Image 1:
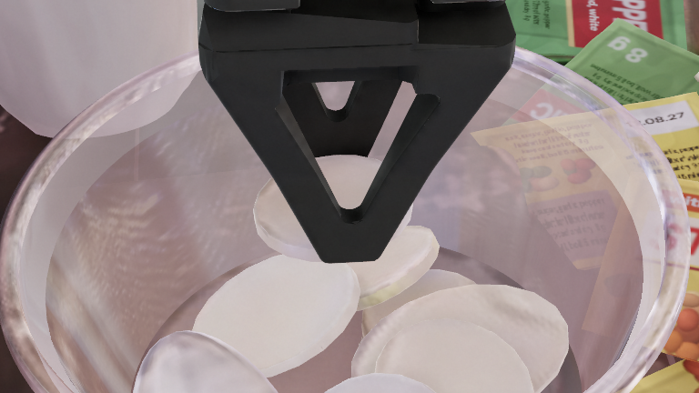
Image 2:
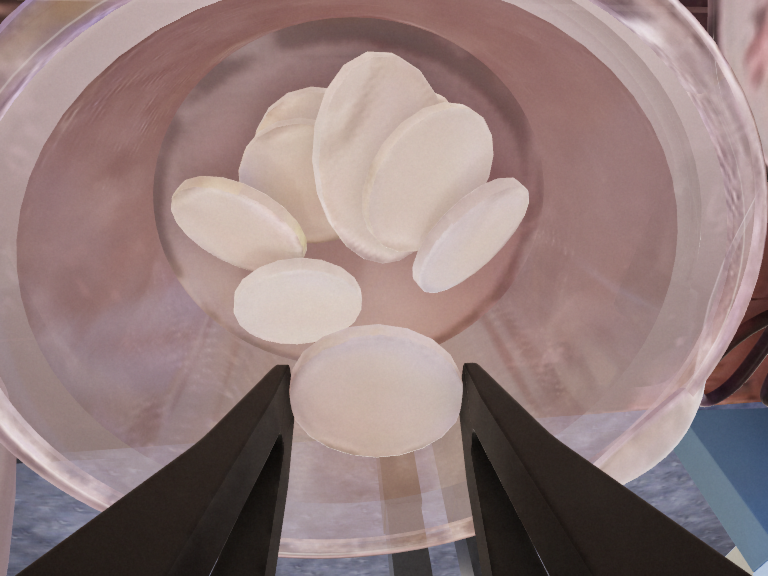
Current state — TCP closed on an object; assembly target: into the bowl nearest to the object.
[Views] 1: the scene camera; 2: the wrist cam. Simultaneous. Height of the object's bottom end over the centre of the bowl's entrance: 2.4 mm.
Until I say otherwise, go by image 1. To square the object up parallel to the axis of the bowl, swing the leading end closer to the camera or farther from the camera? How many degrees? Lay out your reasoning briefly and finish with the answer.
If it were straight, the object would be seen about 48° from end-on
It's seen about 51° from end-on
Its rear end leans 51 - 48 = 3° farther from the camera, so its leading end points closer to the camera
=> farther, 3 degrees
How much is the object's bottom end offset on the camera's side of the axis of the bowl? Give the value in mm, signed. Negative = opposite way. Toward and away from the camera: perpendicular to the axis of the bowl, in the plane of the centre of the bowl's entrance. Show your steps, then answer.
Image 1: leading end at x=334, y=214, bowl at x=339, y=219
Image 2: leading end at x=376, y=388, bowl at x=372, y=376
Let g be the gap along the axis, d the offset away from image 1's camera, and s the offset to the right in image 1
s ≈ -1.4 mm
In image 1 it looks 1.3 mm out along the axis: 0.74 g + 0.67 d = 1.3
In image 2 it looks 0.6 mm across the axis (right is positive): -1.0 d + 0.1 s = 0.6
Solving: g = 2.4 mm, d = -0.7 mm
=> +0.7
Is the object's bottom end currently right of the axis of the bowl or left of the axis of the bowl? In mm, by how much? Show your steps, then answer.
Leading end at x=334, y=214, bowl at x=339, y=219
Gap along the axis ≈ 2.4 mm
Pushed straight in, it lands at x=334, y=221
Its miss has a component of 5.5 px left
Scale that way ≈ 3.86 px/mm
Offset = 5.5 / 3.86 = 1.4 mm
=> left, 1.4 mm
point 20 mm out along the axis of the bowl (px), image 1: x=334, y=160
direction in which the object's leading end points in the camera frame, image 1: [0.06, 0.79, 0.61]
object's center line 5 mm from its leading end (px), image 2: x=377, y=405
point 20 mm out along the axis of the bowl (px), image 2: x=380, y=449
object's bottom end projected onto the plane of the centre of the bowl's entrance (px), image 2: x=375, y=380
